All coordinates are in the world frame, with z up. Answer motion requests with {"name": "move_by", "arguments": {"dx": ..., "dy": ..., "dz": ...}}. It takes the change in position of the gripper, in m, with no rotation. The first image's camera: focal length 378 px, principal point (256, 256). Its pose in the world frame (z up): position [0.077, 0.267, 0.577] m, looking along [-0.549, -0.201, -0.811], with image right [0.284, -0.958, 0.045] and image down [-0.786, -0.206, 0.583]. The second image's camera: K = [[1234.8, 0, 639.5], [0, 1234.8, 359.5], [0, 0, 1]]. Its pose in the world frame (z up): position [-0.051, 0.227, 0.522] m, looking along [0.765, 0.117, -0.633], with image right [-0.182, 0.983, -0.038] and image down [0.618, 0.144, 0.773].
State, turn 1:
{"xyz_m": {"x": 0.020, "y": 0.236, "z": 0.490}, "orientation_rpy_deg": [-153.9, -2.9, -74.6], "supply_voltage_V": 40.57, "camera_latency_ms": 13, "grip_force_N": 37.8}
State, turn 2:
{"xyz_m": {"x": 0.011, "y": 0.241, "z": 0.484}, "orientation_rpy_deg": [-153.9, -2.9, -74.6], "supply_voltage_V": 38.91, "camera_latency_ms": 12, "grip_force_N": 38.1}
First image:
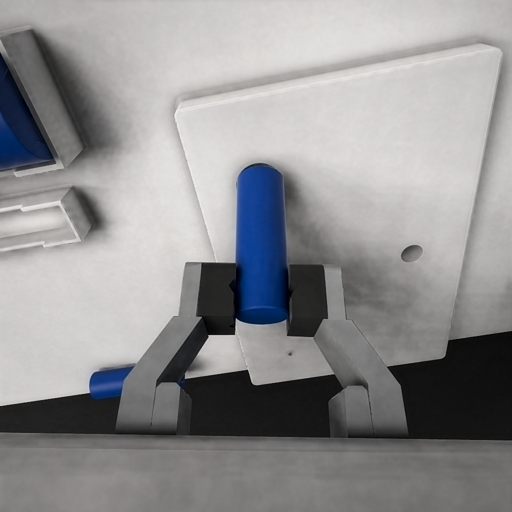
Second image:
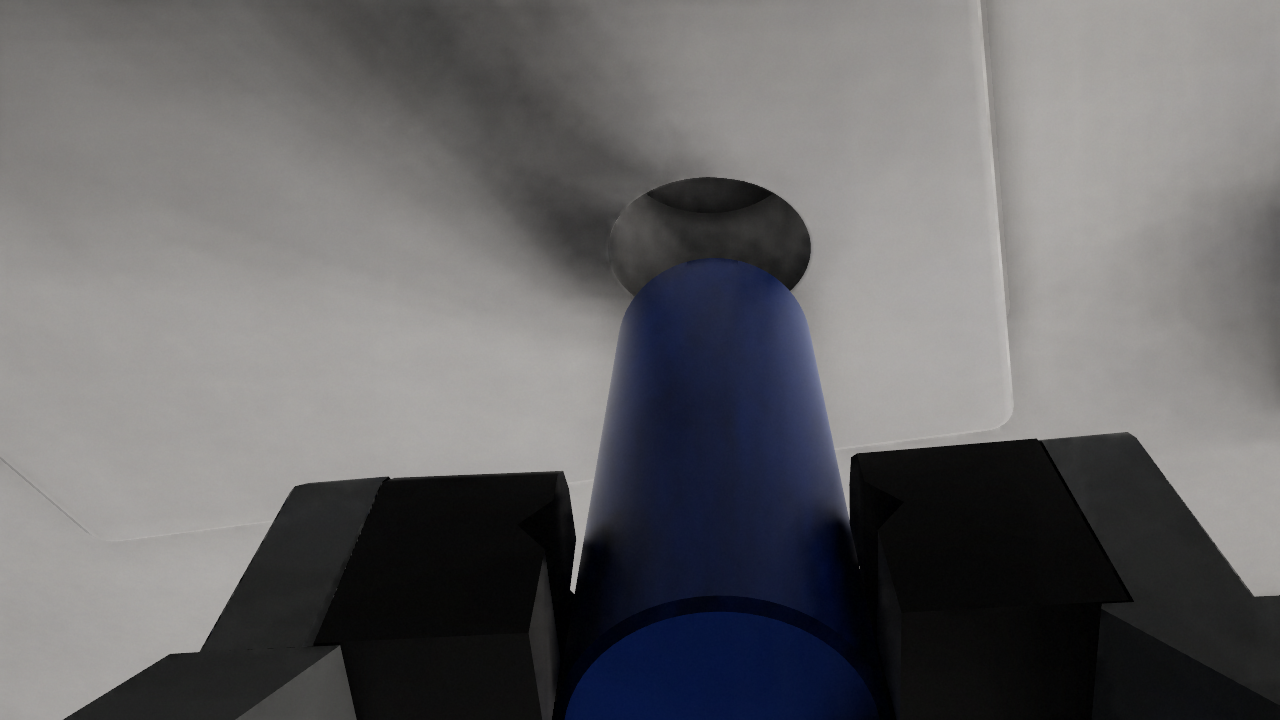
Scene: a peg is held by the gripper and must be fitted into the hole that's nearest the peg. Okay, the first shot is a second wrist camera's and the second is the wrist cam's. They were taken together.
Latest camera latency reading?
12 ms

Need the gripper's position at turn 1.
{"x": 0.020, "y": 0.236, "z": 0.490}

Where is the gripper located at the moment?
{"x": 0.011, "y": 0.241, "z": 0.484}

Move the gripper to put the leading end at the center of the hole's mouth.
{"name": "move_by", "arguments": {"dx": -0.005, "dy": -0.002, "dz": -0.006}}

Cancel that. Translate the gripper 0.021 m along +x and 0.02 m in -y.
{"name": "move_by", "arguments": {"dx": 0.021, "dy": -0.020, "dz": 0.000}}
